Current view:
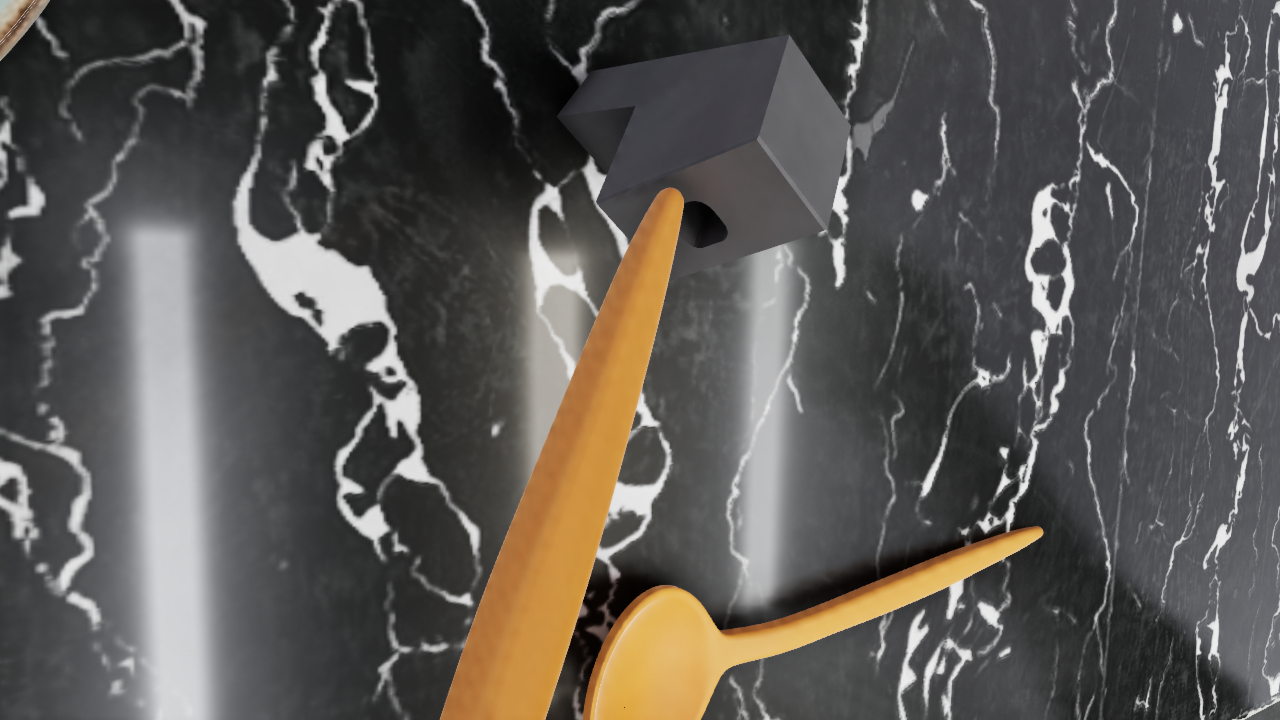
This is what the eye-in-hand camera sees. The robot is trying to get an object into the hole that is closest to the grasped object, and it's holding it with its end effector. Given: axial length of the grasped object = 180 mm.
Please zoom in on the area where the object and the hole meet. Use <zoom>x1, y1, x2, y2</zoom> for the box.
<zoom>530, 80, 850, 400</zoom>
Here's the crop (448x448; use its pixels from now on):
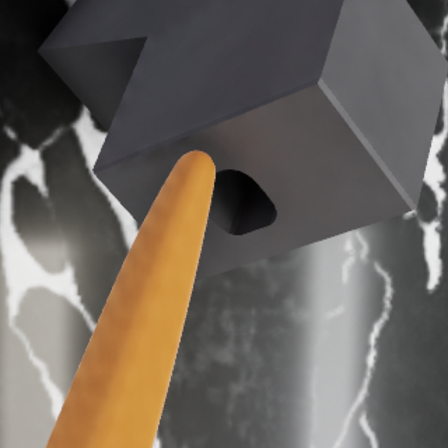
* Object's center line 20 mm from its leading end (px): [160, 275]
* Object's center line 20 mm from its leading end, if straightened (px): [152, 292]
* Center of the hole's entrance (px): [232, 203]
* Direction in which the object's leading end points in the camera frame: [0.22, -0.69, 0.69]
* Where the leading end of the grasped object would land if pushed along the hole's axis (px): [204, 145]

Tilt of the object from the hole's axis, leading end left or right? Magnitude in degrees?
1° left

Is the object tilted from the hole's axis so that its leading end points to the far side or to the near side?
Far side

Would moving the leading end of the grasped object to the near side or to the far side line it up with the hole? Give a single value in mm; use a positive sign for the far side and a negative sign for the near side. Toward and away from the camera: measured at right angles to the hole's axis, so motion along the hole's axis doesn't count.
7.2
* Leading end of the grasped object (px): [200, 158]
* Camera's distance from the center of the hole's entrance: 17.1 cm
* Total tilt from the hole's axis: 8°
